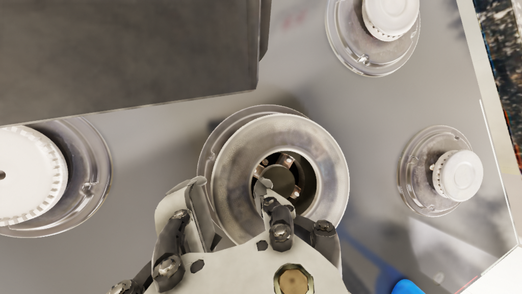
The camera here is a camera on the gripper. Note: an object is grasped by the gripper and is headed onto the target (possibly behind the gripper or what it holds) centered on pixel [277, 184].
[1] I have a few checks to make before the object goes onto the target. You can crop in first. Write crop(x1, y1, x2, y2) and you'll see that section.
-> crop(140, 84, 350, 294)
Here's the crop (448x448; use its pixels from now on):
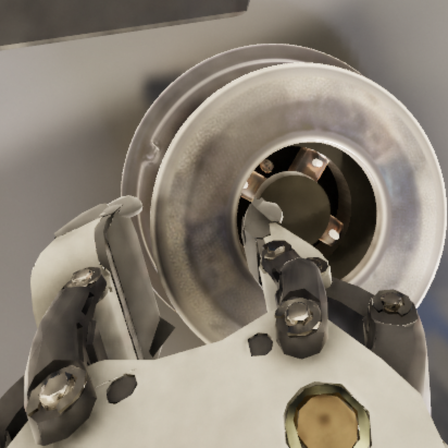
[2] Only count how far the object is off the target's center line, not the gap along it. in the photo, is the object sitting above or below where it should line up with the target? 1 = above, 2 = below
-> 1
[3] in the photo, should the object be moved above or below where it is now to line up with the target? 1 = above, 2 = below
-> 2
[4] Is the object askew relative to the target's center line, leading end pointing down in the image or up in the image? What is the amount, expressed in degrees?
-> down, 5 degrees
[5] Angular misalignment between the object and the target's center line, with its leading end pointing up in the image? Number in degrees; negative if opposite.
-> -5
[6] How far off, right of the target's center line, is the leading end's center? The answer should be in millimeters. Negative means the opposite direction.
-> 0.8
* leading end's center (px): (308, 215)
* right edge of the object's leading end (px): (444, 208)
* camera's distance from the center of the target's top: 18.1 cm
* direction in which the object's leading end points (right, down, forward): [-0.18, 0.03, 0.98]
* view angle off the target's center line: 22 degrees
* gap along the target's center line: 22.8 mm
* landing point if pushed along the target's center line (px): (295, 202)
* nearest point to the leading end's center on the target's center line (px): (306, 228)
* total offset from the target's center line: 5.9 mm
